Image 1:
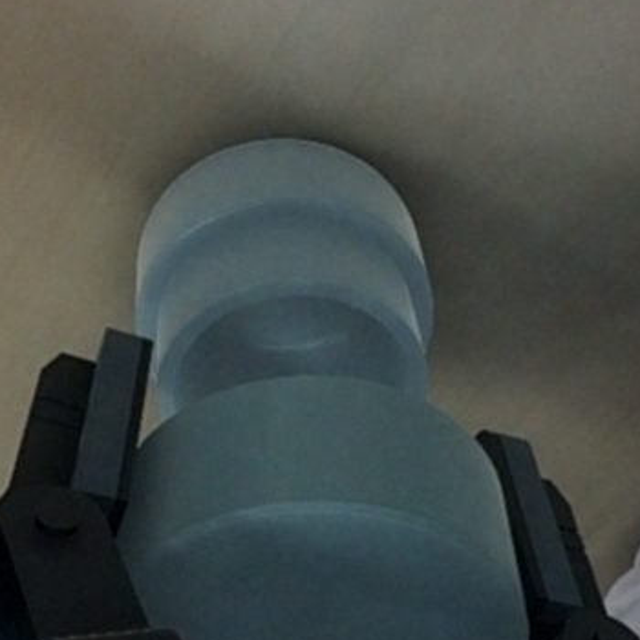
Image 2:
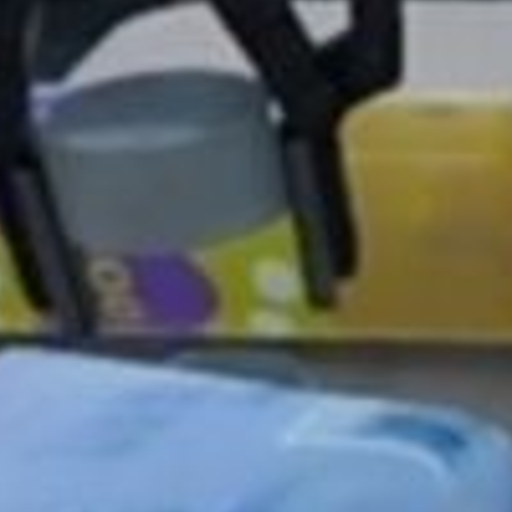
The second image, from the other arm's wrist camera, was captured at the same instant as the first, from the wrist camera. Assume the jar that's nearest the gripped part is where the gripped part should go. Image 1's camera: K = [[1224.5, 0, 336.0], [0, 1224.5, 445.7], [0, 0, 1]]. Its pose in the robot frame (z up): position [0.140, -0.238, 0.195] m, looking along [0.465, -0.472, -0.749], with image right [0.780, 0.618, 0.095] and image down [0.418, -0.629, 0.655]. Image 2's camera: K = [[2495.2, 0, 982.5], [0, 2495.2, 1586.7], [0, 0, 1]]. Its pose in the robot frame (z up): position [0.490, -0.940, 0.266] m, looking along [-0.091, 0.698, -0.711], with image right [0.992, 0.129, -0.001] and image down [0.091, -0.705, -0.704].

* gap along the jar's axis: 35.8 mm
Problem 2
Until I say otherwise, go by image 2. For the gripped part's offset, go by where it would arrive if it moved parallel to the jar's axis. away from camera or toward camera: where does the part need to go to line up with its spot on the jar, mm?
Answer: toward camera, 5.1 mm
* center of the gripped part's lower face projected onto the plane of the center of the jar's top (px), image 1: (291, 368)
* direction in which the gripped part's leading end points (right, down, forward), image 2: [0.05, 0.68, 0.74]
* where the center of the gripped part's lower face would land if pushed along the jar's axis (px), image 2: (213, 373)
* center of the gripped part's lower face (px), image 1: (308, 527)
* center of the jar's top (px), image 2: (221, 379)
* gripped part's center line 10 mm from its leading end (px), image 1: (310, 582)
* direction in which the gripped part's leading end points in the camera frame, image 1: [-0.04, -0.66, 0.75]
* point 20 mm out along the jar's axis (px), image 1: (303, 478)
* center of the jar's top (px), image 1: (293, 394)
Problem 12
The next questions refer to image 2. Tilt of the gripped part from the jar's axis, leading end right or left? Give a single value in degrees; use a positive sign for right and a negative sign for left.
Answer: 3
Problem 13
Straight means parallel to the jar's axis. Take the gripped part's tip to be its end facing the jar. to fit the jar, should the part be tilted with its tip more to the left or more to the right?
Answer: left
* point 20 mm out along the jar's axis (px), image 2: (203, 292)
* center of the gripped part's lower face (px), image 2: (179, 213)
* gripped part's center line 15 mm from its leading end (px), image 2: (161, 143)
